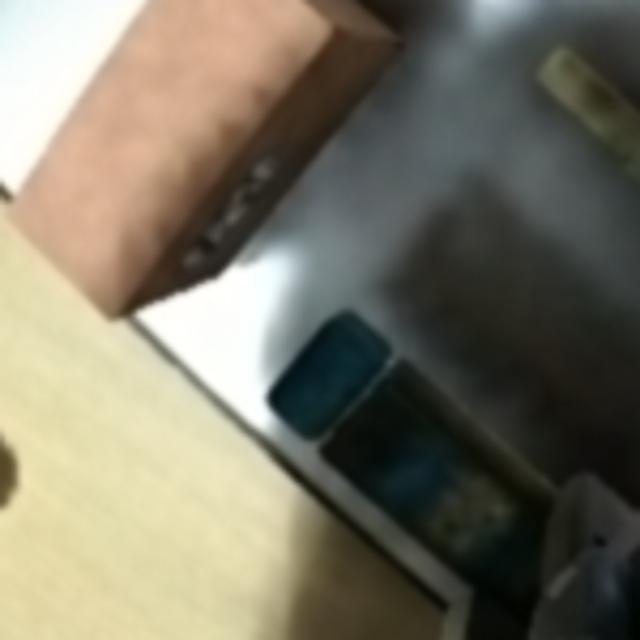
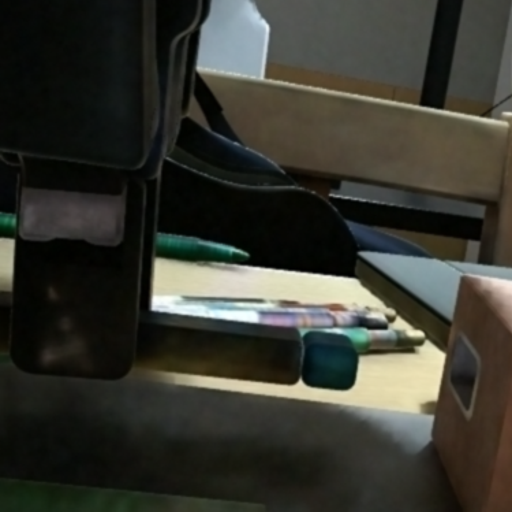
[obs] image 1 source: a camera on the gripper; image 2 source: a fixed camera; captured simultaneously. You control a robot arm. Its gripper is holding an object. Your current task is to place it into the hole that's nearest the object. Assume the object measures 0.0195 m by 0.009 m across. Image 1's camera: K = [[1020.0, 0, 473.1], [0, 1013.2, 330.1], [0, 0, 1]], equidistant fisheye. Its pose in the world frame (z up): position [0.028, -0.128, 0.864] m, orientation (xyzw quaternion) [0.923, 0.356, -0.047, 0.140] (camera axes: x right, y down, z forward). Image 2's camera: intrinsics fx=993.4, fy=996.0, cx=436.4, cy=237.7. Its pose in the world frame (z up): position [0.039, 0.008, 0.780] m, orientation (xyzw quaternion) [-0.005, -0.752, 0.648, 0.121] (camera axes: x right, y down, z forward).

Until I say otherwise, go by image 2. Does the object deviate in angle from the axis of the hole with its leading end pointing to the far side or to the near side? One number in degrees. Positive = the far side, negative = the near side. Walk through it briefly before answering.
If it were straight, the object would be seen about 83° from end-on
It's seen about 83° from end-on
Its back end leans 83 - 83 = 0°
=> 0

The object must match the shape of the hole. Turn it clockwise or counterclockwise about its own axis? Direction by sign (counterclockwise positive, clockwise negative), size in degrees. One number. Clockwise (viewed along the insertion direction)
-6

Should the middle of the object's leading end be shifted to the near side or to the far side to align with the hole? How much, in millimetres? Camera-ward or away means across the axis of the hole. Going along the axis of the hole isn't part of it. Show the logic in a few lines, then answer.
Image 2: leading end at [354, 362], hole at [463, 371]
Image 1: leading end at [301, 351], hole at [234, 209]
Let g be the gap along the axis, d the offset away from image 2's camera, and s the offset downward in image 2
s ≈ 1.0 mm
In image 2 it looks 22.6 mm out along the axis: 0.97 g + 0.23 d = 22.6
In image 1 it looks 9.1 mm across the axis (down is positive): 0.81 d - 0.59 s = 9.1
Solving: g = 20.5 mm, d = 12.0 mm
=> near side, 12.0 mm

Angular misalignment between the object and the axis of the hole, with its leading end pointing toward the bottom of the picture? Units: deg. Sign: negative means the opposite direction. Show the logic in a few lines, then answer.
Leading end at [354, 362]
30 mm back along its center line: [206, 345]
If it were straight, that would be at [207, 343]
The difference has a component of 1.8 px toward the bottom of the picture
At about 5.03 px/mm, that's 1.8 / 5.03 = 0.4 mm
Its back end leans asin(0.4 / 30) = 1° that way, so its leading end points toward the top of the picture
=> -1

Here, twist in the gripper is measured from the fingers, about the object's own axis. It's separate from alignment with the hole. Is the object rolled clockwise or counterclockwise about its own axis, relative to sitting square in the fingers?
counterclockwise
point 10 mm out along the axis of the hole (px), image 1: [284, 255]
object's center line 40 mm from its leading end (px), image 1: [499, 528]
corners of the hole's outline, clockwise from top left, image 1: [263, 156], [290, 152], [208, 257], [178, 267]
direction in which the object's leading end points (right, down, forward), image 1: [-0.74, -0.67, -0.03]
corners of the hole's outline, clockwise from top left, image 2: [458, 332], [478, 362], [468, 414], [449, 380]
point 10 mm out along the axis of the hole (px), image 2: [414, 365]
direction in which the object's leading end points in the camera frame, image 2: [0.97, 0.14, 0.18]
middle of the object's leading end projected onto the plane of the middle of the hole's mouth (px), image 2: [449, 375]
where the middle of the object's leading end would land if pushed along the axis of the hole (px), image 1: [203, 261]
